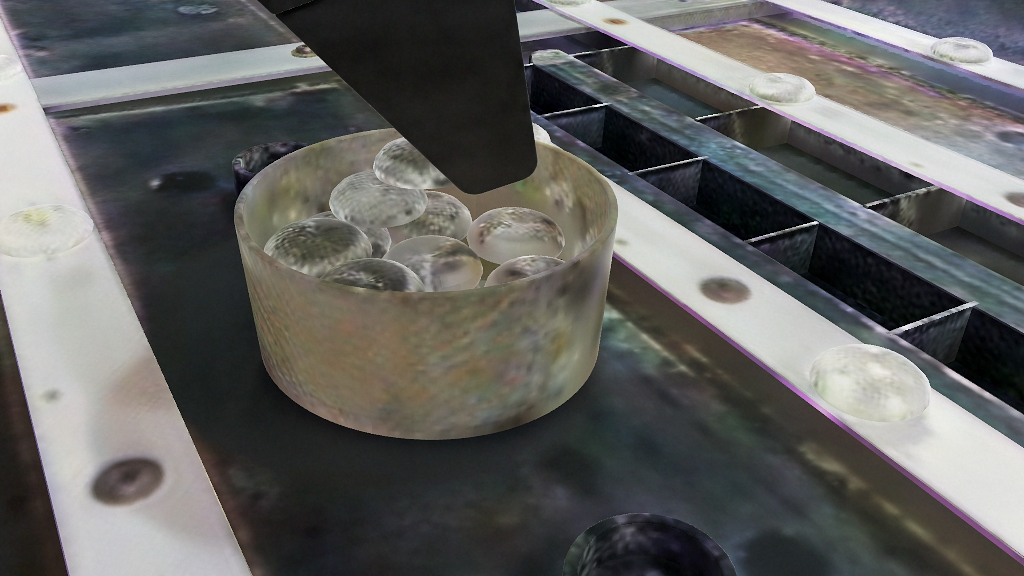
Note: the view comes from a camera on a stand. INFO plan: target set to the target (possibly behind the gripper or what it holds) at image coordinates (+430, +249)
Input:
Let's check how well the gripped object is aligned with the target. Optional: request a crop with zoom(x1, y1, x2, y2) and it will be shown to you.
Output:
zoom(310, 120, 520, 330)
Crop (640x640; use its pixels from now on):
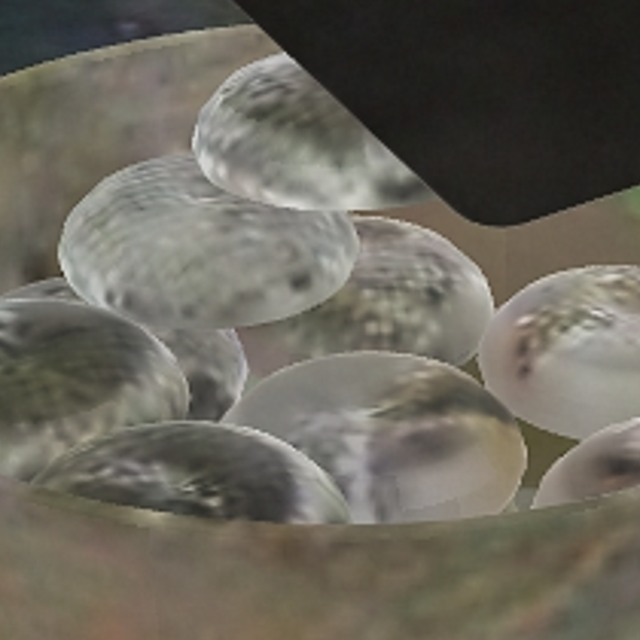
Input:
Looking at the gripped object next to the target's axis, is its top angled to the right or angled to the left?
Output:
Left
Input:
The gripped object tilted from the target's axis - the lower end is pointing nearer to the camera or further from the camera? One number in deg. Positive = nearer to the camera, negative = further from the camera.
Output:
4
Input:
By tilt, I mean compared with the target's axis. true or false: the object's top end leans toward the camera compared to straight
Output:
false
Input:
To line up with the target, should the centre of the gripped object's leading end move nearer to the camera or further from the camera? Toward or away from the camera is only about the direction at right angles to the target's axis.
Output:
Nearer
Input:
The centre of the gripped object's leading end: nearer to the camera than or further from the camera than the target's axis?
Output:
Further
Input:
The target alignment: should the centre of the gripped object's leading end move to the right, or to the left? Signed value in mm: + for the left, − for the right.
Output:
-0.1
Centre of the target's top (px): [366, 394]
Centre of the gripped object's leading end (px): [358, 152]
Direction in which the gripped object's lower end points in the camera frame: [0.01, 0.89, 0.46]
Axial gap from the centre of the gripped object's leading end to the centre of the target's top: 11.1 mm
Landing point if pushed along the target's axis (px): [363, 356]
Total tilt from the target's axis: 4 degrees
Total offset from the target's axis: 3.9 mm
